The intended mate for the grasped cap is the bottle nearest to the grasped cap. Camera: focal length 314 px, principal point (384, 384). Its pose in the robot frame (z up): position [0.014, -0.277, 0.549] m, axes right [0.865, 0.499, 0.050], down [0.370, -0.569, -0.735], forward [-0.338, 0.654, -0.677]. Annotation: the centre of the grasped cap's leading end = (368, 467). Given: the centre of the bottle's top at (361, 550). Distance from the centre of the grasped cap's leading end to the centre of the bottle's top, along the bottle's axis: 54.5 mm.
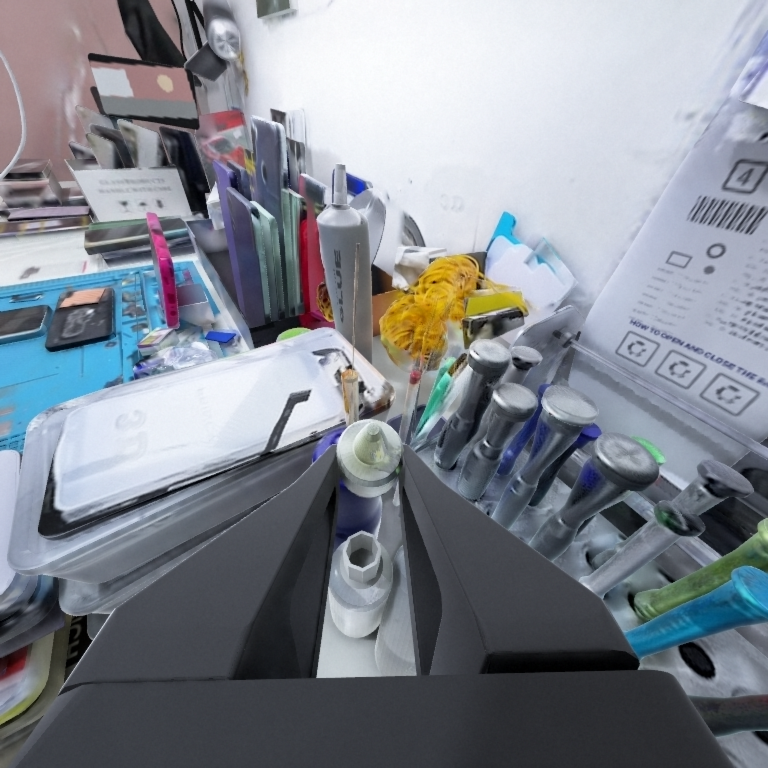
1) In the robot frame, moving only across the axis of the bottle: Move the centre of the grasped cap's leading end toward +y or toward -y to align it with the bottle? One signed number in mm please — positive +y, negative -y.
-9.8
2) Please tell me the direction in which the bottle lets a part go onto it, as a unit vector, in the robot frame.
[0.00, 0.00, -1.00]
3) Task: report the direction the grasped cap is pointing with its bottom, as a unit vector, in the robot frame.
[-0.15, 0.24, -0.96]
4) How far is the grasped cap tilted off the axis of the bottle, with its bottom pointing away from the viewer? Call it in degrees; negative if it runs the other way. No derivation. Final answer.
+16.4
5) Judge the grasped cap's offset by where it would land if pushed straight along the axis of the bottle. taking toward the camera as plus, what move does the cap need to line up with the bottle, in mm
+10.3 mm
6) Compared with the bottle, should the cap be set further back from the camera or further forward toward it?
Further forward
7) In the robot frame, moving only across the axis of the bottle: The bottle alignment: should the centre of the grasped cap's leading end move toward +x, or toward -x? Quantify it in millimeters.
+x, 3.6 mm
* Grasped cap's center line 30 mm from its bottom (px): (369, 439)
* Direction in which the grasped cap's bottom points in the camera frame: [-0.06, 0.51, 0.86]
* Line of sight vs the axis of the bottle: 19.4°
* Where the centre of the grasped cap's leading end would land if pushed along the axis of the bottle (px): (366, 528)
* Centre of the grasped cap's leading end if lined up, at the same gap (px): (362, 492)
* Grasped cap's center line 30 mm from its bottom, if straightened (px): (369, 415)
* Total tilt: 16.4°
